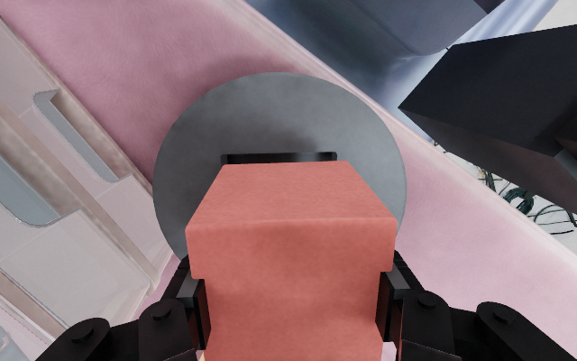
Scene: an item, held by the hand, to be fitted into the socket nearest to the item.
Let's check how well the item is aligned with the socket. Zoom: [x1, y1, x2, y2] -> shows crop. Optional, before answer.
[160, 101, 420, 361]
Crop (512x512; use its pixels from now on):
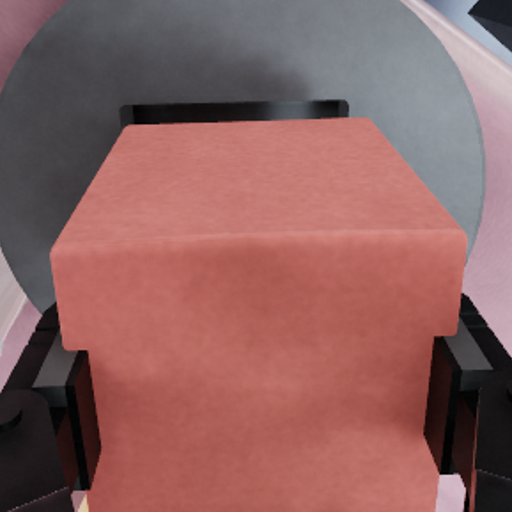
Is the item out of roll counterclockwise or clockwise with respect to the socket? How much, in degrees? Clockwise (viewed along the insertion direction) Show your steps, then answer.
Across its leading end, its midline runs from (134, 237) to (365, 228)
Matched to the socket, that would run from (134, 237) to (365, 228)
So it's rolled about 0°
Answer: 0 degrees
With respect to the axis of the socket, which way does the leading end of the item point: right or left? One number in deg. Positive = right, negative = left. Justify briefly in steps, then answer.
Leading end at (250, 233)
50 mm back along its center line: (258, 340)
If it were straight, that would be at (251, 344)
The difference has a component of 7.3 px right
At about 4.62 px/mm, that's 7.3 / 4.62 = 1.6 mm
Its rear end leans asin(1.6 / 50) = 2° that way, so its leading end points left
Answer: -2
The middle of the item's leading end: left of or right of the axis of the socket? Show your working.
Leading end at (250, 233), socket at (237, 208)
Gap along the axis ≈ 26.4 mm
Pushed straight in, it lands at (250, 195)
Its miss has a component of 13.1 px right
Scale that way ≈ 2.89 px/mm
Offset = 13.1 / 2.89 = 4.5 mm
Answer: Right
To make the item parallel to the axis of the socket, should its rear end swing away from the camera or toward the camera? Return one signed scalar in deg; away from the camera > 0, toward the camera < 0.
+1
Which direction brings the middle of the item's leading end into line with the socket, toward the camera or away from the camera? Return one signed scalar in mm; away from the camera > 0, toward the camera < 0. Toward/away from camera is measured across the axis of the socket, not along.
+5.0
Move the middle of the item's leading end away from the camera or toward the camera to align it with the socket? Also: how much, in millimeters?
Away, 5.0 mm
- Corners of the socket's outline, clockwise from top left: (117, 104), (349, 99), (341, 299), (139, 303)
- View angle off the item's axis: 27 degrees
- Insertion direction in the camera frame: [-0.01, -0.35, 0.94]
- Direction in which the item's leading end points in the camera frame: [-0.04, -0.34, 0.94]
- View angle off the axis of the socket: 26 degrees
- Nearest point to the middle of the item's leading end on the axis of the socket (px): (235, 247)
